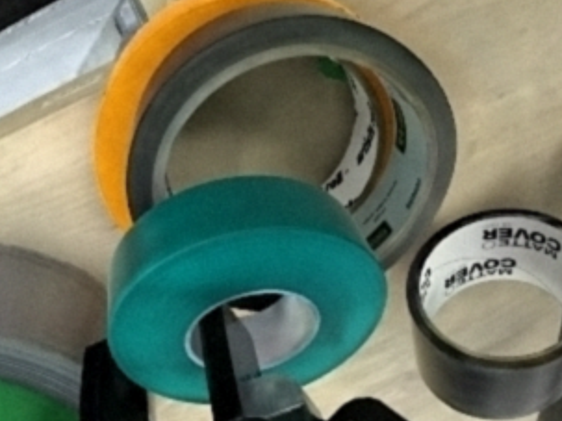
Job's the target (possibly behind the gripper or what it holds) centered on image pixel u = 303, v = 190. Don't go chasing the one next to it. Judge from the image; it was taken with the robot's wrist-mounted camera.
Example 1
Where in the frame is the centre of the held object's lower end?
(238, 281)
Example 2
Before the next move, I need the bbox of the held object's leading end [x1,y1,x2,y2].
[108, 173, 360, 354]
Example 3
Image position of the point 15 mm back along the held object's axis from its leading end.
(249, 322)
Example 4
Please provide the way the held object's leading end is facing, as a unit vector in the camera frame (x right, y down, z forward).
[-0.25, -0.52, 0.82]
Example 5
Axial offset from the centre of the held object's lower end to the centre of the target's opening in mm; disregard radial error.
7 mm
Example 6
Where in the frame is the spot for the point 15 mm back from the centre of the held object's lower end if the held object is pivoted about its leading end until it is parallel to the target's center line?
(247, 319)
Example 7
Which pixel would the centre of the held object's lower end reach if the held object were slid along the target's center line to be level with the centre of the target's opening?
(235, 264)
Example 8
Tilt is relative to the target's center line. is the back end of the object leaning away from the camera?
yes
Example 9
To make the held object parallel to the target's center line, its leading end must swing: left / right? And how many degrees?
Right, 1 degree
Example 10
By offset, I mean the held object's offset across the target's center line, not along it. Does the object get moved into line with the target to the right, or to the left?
right
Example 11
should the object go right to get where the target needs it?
yes
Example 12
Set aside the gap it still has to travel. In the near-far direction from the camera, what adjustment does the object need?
Move it nearer the camera.
